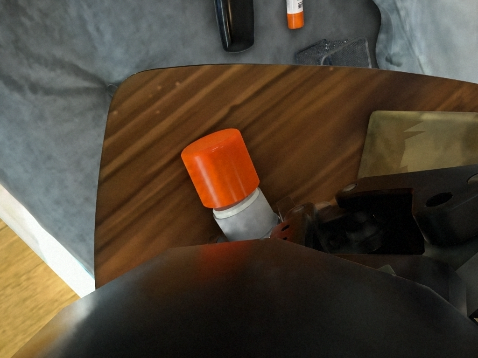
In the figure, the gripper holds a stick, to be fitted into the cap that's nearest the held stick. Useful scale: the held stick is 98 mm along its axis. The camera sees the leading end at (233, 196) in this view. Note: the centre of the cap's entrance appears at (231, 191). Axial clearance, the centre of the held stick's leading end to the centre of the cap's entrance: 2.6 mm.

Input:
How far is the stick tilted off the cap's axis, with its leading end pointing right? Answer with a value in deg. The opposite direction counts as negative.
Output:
-8
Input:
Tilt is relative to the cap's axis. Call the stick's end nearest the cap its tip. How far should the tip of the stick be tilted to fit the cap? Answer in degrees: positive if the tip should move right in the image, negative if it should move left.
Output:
+8°
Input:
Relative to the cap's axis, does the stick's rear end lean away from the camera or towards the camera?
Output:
towards
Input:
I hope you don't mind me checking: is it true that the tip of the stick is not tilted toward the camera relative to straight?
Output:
Yes
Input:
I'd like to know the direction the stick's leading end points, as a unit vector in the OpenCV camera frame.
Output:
[-0.49, -0.82, -0.30]
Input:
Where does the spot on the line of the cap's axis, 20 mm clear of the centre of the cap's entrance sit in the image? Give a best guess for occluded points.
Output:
(247, 228)
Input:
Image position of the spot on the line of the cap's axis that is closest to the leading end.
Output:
(233, 196)
